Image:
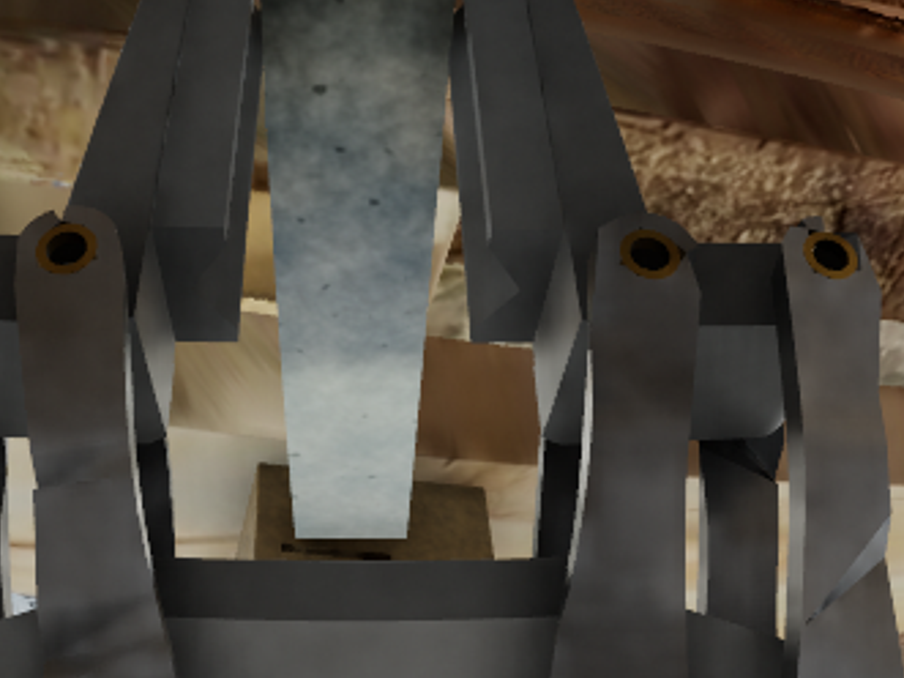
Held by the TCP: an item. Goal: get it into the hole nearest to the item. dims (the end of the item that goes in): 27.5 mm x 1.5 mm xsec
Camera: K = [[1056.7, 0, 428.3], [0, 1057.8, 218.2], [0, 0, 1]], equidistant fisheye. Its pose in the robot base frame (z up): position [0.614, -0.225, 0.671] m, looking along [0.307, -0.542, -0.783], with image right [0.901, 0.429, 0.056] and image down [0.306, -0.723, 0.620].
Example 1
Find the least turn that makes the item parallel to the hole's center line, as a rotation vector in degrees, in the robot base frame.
[-6, -1, -12]
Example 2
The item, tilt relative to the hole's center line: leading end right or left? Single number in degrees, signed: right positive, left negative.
10
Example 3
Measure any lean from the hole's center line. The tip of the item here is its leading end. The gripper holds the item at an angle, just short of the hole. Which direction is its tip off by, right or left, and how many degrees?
Right, 10 degrees
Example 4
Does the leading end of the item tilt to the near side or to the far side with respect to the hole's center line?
Far side
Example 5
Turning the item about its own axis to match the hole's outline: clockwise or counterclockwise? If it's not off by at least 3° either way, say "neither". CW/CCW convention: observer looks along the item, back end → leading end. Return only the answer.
neither
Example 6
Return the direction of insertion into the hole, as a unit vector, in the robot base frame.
[0.18, -0.98, 0.00]
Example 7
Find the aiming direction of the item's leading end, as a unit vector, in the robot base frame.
[0.38, -0.92, -0.10]
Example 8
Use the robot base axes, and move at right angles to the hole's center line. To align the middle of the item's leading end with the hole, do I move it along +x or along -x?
-x
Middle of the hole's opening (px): [336, 552]
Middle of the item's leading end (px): [351, 536]
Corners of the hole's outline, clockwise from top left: [281, 543], [390, 554], [391, 561], [281, 550]
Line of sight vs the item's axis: 29°
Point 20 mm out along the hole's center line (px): [353, 508]
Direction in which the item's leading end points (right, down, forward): [-0.06, 0.72, 0.69]
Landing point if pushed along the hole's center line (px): [343, 554]
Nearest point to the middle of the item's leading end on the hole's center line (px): [343, 534]
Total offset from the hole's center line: 0.0019 m
